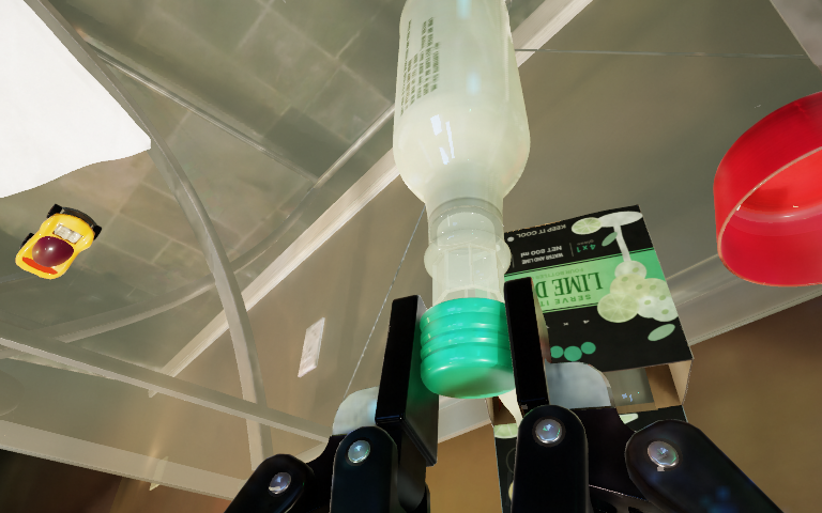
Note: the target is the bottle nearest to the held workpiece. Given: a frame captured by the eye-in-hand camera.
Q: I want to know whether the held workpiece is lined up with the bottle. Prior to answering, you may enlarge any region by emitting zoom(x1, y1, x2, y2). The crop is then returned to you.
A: zoom(360, 230, 550, 420)
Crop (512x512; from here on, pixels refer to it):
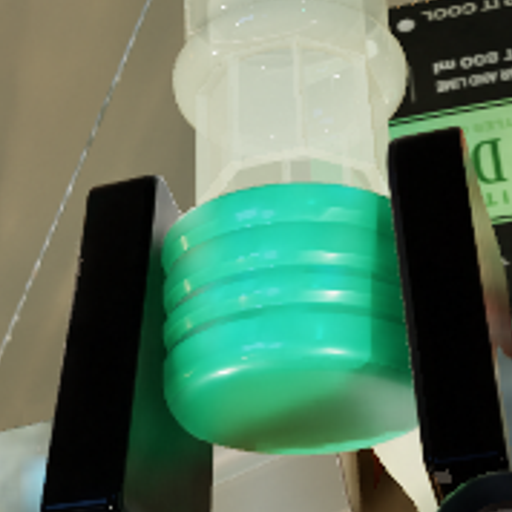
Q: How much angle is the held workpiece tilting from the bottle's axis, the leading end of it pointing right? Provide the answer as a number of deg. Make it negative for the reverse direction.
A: -0.4
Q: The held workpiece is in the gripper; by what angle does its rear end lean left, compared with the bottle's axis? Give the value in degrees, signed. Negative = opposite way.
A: -0.4
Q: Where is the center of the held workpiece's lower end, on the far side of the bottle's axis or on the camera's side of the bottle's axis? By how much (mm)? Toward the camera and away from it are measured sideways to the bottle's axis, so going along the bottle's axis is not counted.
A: 4.4 mm to the camera's side
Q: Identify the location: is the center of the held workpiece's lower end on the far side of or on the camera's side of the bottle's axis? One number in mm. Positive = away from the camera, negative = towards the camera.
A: -4.4
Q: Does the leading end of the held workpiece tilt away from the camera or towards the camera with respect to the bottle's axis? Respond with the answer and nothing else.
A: towards
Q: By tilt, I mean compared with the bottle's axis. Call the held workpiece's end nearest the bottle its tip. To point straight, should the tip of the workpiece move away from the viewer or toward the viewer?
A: away
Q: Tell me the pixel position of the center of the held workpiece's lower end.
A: (293, 240)
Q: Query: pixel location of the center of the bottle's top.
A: (296, 205)
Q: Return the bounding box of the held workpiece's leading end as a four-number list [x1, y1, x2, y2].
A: [161, 176, 427, 295]
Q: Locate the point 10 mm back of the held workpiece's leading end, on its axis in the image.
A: (299, 337)
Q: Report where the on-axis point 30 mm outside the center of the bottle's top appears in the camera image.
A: (311, 484)
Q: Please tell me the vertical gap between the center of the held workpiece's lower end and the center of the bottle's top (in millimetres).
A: 7.0
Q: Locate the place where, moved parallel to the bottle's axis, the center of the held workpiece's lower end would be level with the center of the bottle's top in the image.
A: (290, 181)
